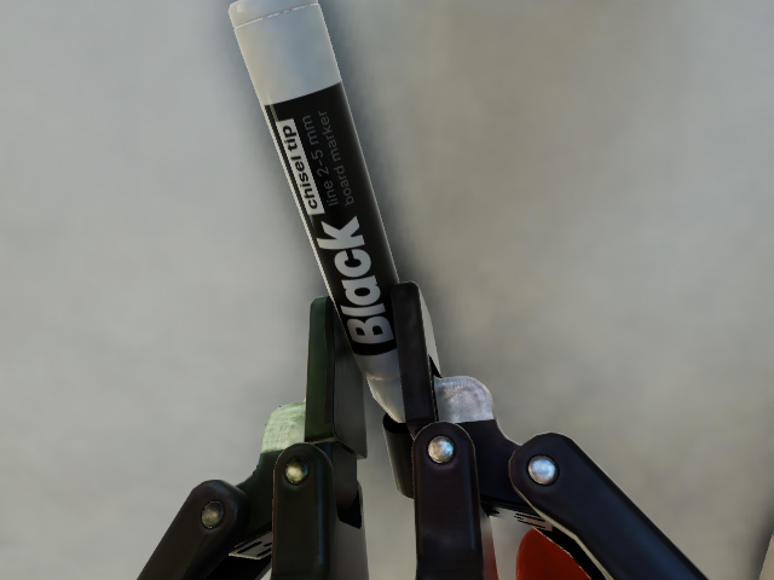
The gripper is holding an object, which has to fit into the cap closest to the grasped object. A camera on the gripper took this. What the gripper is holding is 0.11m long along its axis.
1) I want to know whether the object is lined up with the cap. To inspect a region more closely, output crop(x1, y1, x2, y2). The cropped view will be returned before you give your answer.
crop(320, 300, 510, 490)
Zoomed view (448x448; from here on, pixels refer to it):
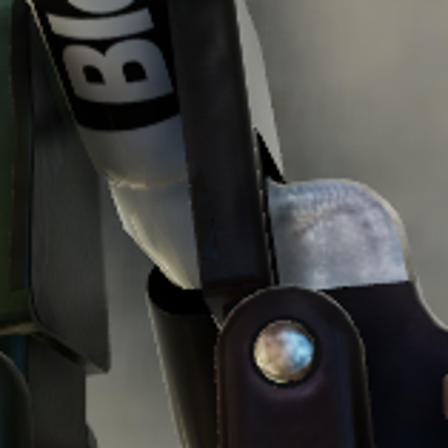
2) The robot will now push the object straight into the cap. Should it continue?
Not yet. Swing the object's back end 3° away from the camera, pivoting on its leading end. Then guide it straight in.
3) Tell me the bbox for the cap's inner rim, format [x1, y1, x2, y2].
[148, 237, 262, 316]
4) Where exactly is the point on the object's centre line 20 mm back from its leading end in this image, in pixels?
(158, 138)
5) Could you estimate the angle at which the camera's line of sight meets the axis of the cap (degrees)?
52
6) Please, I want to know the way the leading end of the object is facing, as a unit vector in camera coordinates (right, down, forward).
[0.26, 0.85, 0.45]
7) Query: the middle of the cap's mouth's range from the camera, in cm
15.6 cm
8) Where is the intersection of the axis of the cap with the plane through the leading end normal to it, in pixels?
(202, 264)
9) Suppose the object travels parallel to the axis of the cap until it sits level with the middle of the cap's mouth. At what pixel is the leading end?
(203, 276)
